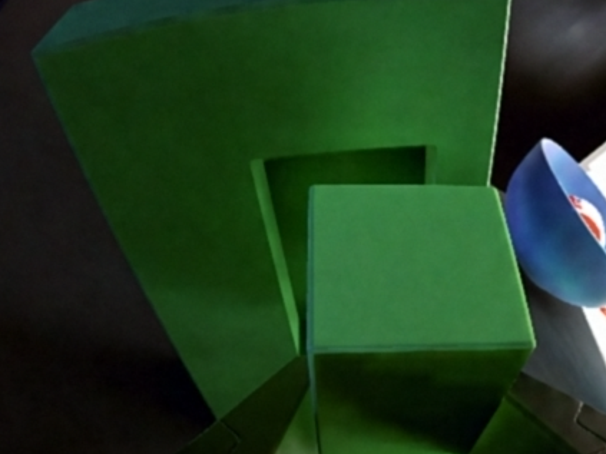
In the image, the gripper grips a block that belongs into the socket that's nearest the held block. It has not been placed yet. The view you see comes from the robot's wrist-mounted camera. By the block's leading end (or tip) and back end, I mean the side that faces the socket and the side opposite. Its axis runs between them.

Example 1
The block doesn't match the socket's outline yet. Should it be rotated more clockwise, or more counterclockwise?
It should be rotated more counterclockwise.
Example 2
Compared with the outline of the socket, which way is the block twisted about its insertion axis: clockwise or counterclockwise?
It's twisted clockwise.
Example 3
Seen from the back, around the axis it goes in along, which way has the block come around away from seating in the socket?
Clockwise
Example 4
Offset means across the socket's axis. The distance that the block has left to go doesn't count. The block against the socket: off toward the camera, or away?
toward the camera
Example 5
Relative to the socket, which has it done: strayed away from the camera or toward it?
toward
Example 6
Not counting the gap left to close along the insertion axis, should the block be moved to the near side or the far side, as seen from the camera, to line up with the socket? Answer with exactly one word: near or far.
far
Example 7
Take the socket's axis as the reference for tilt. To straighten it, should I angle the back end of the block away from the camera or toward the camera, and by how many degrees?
Toward the camera, 5 degrees
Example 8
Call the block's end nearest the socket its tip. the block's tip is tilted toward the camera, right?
yes
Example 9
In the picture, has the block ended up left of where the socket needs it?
No
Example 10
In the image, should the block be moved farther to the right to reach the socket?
No
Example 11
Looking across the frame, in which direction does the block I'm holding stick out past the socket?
To the right.
